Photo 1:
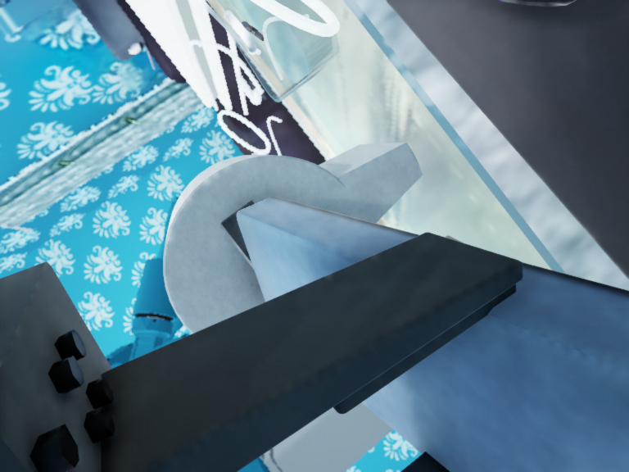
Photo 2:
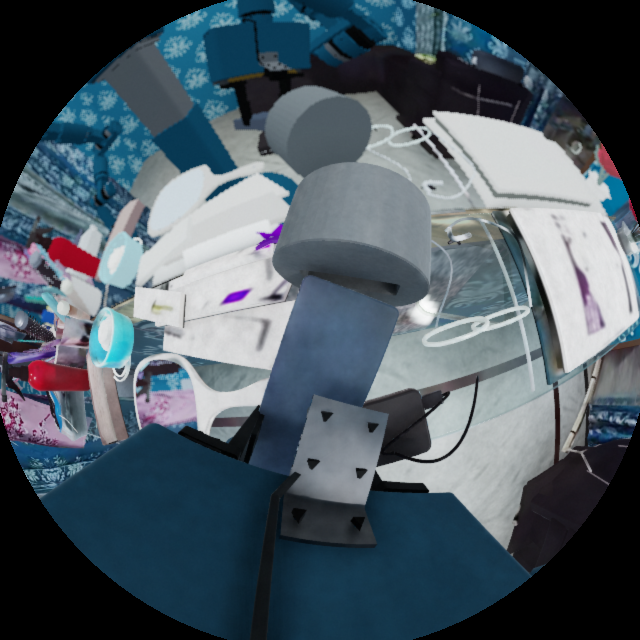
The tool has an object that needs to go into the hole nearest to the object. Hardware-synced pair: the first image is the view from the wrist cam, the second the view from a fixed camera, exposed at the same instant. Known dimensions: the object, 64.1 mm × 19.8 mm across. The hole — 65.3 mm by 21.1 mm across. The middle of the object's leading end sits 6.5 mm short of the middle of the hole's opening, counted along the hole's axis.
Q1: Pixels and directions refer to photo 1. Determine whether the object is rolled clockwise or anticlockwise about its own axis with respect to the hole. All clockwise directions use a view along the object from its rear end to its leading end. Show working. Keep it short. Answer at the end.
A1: Across its leading end, its midline runs from (254, 273) to (289, 255)
Matched to the hole, that would run from (257, 278) to (287, 250)
So it's rolled about 16° clockwise
Answer: Clockwise
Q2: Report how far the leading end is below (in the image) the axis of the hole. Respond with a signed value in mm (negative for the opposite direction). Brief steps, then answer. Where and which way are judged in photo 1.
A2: Leading end at (272, 264), hole at (276, 263)
Gap along the axis ≈ 6.5 mm
Pushed straight in, it lands at (269, 260)
Its miss has a component of 3.6 px toward the top of the picture
Scale that way ≈ 1.96 px/mm
Offset = 3.6 / 1.96 = 1.8 mm
Answer: -1.8
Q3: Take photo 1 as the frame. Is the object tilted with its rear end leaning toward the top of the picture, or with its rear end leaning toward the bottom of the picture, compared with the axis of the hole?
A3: Down
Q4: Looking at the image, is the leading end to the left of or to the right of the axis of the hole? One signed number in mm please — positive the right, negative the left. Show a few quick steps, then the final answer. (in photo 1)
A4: Leading end at (272, 264), hole at (276, 263)
Gap along the axis ≈ 6.5 mm
Pushed straight in, it lands at (269, 260)
Its miss has a component of 7.3 px to the left
Scale that way ≈ 2.01 px/mm
Offset = 7.3 / 2.01 = 3.6 mm
Answer: -3.6
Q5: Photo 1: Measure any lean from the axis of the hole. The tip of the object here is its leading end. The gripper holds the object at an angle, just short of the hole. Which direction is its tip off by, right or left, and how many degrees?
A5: Left, 15 degrees
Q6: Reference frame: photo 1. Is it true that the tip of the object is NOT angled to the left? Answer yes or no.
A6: no
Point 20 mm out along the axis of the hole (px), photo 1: (287, 275)
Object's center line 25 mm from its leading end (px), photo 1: (300, 280)
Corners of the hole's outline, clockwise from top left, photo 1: (218, 224), (255, 197), (327, 297), (295, 323)
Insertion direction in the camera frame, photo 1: [-0.32, -0.21, 0.92]
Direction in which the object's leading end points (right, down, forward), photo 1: [-0.56, -0.21, 0.80]
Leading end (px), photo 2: (352, 291)
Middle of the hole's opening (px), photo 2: (349, 282)
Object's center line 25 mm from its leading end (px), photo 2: (339, 328)
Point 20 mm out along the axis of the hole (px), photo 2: (343, 311)
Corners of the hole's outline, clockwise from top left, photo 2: (298, 269), (400, 285), (395, 295), (305, 281)
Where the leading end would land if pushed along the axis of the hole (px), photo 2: (354, 282)
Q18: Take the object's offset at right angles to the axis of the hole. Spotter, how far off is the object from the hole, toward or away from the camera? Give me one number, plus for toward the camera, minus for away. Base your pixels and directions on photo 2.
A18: +2.4 mm
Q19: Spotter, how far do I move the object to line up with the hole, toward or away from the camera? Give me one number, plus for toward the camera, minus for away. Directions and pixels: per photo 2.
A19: -2.4 mm
